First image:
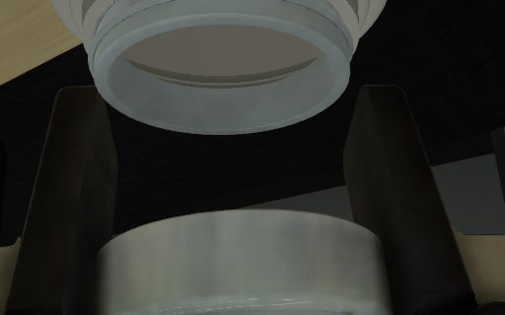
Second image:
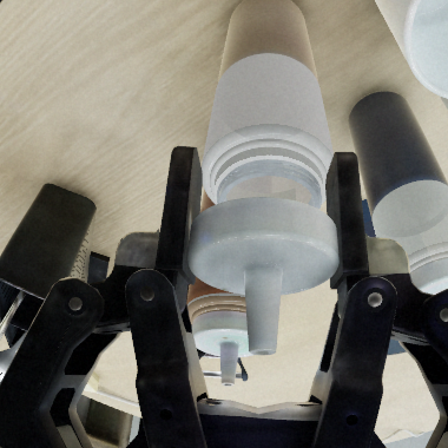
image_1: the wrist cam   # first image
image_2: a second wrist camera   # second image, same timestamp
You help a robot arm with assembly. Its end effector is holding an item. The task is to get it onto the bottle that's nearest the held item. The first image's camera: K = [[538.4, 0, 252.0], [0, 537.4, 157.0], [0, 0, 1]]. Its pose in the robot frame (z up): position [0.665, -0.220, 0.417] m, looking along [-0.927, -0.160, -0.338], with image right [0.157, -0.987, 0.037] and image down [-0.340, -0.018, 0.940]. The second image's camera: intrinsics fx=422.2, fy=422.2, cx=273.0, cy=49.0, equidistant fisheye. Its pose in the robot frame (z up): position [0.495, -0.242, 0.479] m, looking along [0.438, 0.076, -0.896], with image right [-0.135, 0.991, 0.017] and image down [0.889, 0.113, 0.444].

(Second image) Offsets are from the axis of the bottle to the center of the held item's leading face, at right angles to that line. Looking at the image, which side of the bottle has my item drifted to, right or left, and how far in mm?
Left, 1.8 mm
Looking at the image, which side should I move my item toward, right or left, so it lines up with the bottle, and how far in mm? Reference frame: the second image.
Right, 1.8 mm
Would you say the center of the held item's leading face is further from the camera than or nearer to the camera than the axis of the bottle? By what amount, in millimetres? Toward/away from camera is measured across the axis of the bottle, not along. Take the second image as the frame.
nearer, 12.2 mm
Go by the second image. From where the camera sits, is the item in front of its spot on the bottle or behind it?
in front
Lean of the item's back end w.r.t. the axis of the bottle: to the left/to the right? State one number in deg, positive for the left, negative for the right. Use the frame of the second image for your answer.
1
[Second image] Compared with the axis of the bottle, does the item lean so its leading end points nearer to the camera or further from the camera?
nearer
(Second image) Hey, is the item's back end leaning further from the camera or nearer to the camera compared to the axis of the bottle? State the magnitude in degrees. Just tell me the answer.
further, 9°
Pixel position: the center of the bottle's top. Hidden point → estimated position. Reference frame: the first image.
x=223, y=88
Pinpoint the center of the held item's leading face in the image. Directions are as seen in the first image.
x=240, y=262
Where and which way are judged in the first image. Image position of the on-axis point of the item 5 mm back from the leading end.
x=242, y=297
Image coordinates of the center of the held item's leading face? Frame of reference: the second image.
x=263, y=236
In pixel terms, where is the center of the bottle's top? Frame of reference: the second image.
x=269, y=208
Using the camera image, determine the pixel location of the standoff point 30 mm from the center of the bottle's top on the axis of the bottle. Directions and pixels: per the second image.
x=270, y=284
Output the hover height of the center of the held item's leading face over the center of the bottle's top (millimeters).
21.6 mm
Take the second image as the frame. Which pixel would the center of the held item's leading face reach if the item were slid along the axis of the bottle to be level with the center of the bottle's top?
x=263, y=182
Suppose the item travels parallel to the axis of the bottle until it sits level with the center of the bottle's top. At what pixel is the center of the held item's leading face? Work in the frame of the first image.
x=236, y=124
